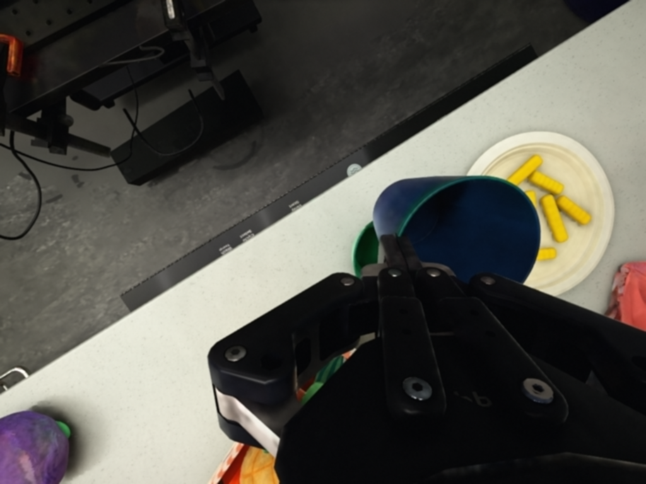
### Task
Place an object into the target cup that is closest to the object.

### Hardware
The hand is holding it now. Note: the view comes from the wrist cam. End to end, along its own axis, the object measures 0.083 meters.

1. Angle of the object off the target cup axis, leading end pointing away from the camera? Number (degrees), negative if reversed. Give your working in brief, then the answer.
Leading end at (406, 213)
50 mm back along its center line: (437, 234)
If it were straight, that would be at (435, 212)
The difference has a component of 8.5 px away from the camera
At about 1.64 px/mm, that's 8.5 / 1.64 = 5.2 mm
Its tail end leans asin(5.2 / 50) = 6° that way, so its leading end points toward the camera
=> -6
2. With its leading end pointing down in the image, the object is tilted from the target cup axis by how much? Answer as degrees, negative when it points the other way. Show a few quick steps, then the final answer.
Leading end at (406, 213)
50 mm back along its center line: (437, 234)
If it were straight, that would be at (435, 212)
The difference has a component of 21.0 px down in the image
At about 1.71 px/mm, that's 21.0 / 1.71 = 12.3 mm
Its tail end leans asin(12.3 / 50) = 14° that way, so its leading end points up in the image
=> -14
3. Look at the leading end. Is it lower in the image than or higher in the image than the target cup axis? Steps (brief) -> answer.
Leading end at (406, 213), target cup at (401, 259)
Gap along the axis ≈ 22.9 mm
Pushed straight in, it lands at (396, 213)
Its miss has a component of 44.1 px up in the image
Scale that way ≈ 1.24 px/mm
Offset = 44.1 / 1.24 = 35.6 mm
=> higher
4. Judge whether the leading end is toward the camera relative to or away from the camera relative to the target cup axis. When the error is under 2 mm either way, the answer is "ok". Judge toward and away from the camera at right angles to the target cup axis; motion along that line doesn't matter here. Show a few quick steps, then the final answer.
Leading end at (406, 213), target cup at (401, 259)
Gap along the axis ≈ 22.9 mm
Pushed straight in, it lands at (396, 213)
Its miss has a component of 13.2 px toward the camera
Scale that way ≈ 1.21 px/mm
Offset = 13.2 / 1.21 = 10.9 mm
=> toward
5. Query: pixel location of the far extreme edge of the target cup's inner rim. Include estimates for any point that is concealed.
(445, 267)
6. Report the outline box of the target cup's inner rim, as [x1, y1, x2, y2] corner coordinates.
[354, 212, 446, 305]
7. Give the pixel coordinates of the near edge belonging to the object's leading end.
(373, 207)
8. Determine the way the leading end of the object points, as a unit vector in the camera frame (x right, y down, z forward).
[-0.14, -0.33, 0.93]
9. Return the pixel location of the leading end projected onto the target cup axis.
(411, 263)
